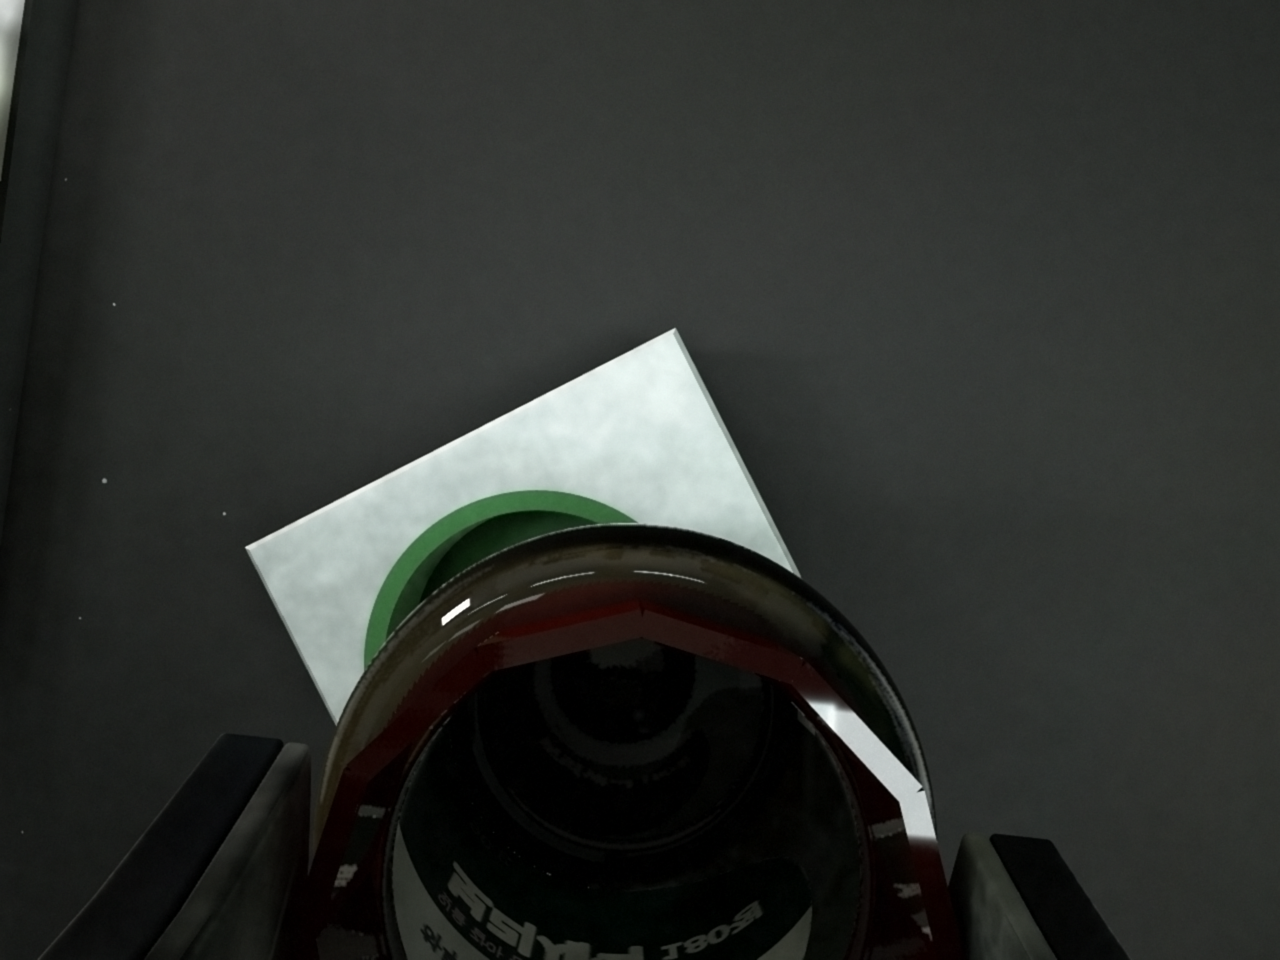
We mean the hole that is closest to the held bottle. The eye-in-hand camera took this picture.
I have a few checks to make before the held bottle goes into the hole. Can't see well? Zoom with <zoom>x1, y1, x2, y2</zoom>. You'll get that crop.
<zoom>220, 200, 980, 960</zoom>
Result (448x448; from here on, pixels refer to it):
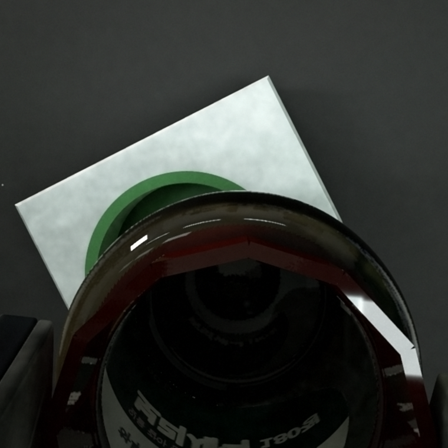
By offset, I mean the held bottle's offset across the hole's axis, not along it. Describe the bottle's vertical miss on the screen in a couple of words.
Too far down
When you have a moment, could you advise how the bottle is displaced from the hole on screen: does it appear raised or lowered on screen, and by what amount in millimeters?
Lowered, 3.4 mm
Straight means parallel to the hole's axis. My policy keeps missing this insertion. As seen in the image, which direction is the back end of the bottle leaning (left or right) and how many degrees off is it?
Right, 2 degrees
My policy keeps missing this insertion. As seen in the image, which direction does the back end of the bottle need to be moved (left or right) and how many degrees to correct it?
Left, 2 degrees
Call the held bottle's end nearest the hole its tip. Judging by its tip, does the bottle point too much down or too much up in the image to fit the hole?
down
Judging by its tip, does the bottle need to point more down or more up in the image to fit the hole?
up
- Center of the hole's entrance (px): (186, 273)
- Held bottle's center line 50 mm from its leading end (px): (238, 327)
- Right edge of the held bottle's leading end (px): (329, 293)
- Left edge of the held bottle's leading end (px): (146, 294)
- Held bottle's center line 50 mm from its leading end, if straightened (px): (230, 348)
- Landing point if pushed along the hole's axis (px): (240, 283)
